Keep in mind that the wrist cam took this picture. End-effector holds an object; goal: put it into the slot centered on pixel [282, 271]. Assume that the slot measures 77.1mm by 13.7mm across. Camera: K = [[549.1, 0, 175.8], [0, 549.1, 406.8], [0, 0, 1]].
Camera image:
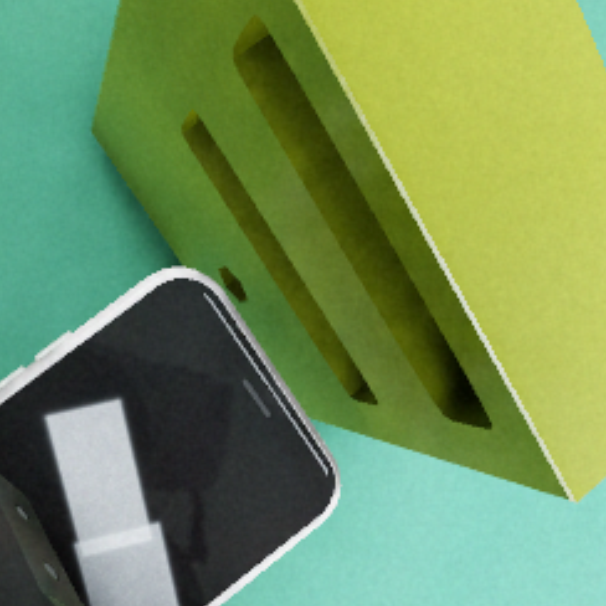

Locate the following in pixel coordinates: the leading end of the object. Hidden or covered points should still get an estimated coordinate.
(276, 375)

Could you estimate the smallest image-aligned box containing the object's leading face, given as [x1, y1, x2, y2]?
[206, 272, 340, 469]

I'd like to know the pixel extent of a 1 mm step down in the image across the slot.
4.4

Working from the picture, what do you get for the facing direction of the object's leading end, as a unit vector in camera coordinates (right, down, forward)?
[0.79, -0.60, 0.06]

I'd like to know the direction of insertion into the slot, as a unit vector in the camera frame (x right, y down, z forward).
[0.78, -0.61, 0.11]

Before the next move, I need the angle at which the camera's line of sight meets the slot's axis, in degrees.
67°

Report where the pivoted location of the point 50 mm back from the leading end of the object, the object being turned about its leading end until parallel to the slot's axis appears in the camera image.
(114, 504)

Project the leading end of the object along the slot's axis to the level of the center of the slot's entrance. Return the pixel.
(316, 343)

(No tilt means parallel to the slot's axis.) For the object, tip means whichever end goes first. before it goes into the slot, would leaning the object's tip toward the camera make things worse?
yes

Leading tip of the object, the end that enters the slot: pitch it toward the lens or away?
Away

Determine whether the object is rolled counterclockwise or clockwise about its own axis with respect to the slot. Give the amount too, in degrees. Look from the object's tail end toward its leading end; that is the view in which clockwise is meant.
0°

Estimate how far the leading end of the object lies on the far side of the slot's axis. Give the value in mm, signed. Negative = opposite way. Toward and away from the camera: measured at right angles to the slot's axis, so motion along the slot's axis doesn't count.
10.2

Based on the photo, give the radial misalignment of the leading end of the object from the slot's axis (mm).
21.1 mm

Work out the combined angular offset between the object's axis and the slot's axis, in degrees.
3°
